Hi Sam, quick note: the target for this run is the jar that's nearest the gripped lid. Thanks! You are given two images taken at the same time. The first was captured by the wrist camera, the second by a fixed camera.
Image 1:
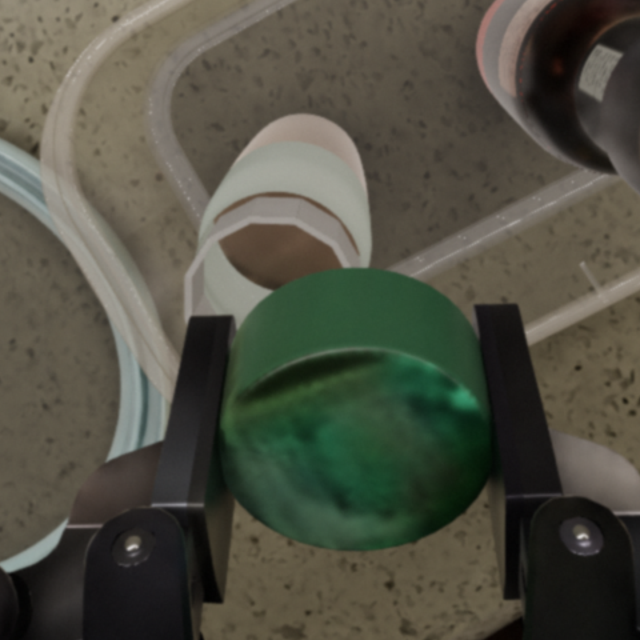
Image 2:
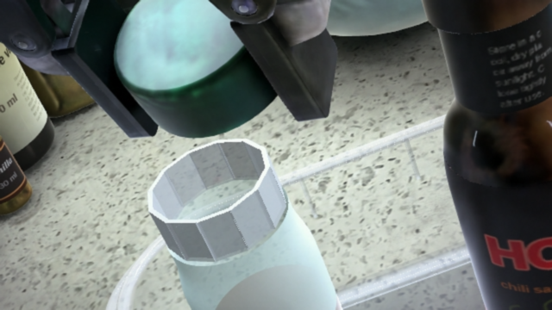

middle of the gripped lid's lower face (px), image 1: (355, 370)
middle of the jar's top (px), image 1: (271, 301)
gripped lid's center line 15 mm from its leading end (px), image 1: (355, 445)
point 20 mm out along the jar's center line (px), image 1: (259, 345)
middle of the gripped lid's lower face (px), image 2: (221, 68)
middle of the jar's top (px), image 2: (207, 178)
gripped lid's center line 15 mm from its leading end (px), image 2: (193, 29)
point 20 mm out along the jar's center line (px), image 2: (179, 121)
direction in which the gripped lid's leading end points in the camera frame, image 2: [0.39, 0.54, 0.74]
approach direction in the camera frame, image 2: [0.32, 0.77, 0.55]
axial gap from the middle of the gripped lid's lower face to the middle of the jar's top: 33 mm
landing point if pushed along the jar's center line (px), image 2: (265, 171)
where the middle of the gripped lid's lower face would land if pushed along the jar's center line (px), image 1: (356, 292)

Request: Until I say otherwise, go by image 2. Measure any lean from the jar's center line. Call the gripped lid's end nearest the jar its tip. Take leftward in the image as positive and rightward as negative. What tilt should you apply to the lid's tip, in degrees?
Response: 10°

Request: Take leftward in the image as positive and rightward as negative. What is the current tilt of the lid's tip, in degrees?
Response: -10°

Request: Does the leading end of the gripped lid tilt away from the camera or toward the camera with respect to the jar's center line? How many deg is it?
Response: away, 15 degrees

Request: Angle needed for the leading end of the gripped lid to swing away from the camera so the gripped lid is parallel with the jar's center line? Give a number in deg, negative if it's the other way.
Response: -15

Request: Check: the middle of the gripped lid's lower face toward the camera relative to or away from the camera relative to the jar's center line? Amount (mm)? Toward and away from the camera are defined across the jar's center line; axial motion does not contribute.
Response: toward, 8 mm
